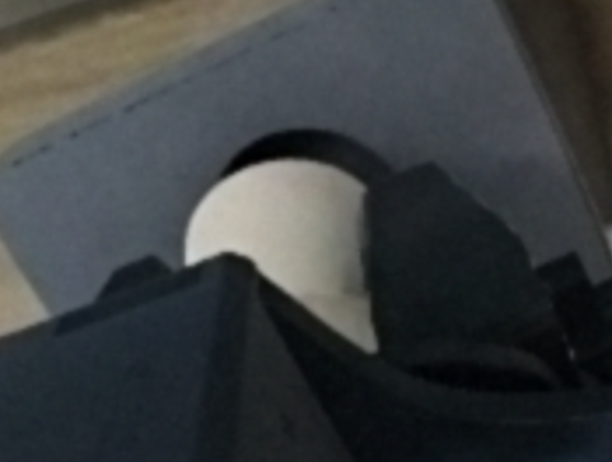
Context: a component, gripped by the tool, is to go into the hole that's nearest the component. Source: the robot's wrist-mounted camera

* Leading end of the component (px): [286, 243]
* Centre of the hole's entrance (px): [308, 220]
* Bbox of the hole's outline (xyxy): [210, 129, 408, 304]
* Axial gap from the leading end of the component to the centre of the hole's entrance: 12 mm
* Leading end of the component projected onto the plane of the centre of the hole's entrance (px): [297, 210]
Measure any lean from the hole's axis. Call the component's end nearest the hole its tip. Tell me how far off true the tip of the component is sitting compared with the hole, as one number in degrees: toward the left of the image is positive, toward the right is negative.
12.3°
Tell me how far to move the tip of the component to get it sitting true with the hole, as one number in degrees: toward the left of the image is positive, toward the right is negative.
-12.3°
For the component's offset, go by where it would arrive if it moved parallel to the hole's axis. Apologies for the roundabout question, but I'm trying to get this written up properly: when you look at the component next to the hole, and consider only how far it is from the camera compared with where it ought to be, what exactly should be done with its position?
Move it farther from the camera
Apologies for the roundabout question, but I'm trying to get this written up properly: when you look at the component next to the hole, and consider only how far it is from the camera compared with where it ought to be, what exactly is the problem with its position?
It's too close to the camera
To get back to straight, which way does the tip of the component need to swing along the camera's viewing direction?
Away from the camera
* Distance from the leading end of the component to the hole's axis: 3 mm
